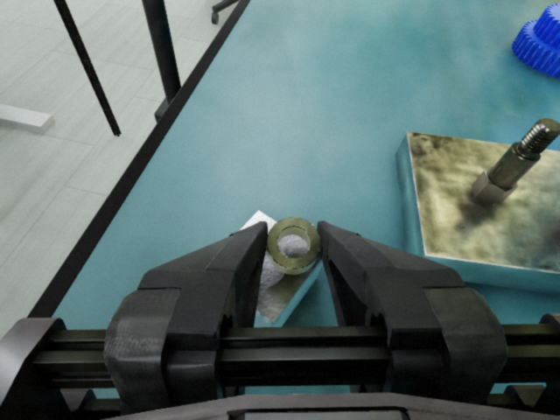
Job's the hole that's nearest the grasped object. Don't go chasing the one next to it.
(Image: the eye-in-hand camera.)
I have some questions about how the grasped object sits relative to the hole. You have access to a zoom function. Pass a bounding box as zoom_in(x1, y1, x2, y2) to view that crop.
zoom_in(210, 170, 390, 350)
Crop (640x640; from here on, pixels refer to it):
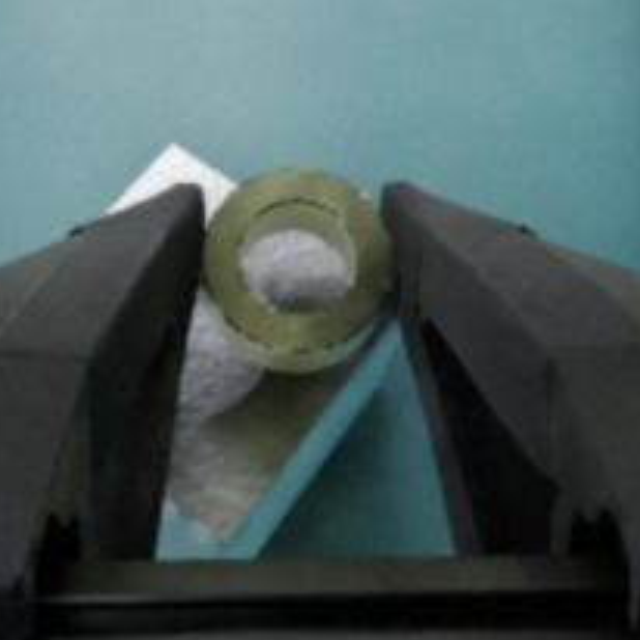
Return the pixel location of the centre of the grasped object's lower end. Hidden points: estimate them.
(293, 283)
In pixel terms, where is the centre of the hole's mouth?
(177, 328)
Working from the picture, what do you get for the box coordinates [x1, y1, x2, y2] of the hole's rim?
[79, 244, 274, 421]
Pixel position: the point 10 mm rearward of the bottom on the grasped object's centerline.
(297, 261)
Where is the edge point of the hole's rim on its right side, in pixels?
(274, 341)
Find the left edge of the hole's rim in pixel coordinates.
(80, 316)
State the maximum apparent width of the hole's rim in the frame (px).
196 px
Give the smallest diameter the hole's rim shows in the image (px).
177 px
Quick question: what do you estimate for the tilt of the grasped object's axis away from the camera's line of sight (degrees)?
17 degrees
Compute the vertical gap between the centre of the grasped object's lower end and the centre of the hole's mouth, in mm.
5.7 mm
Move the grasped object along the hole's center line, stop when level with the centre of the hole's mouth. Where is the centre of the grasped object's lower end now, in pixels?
(289, 302)
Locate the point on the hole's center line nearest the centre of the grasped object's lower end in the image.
(178, 310)
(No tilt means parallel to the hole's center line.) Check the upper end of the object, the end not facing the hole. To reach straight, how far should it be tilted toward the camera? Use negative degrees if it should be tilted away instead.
-12°
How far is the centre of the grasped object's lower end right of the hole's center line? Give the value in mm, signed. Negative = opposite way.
15.2
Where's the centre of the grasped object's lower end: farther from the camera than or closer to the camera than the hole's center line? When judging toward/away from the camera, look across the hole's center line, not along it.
Farther
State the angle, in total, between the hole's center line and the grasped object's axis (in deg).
12 degrees
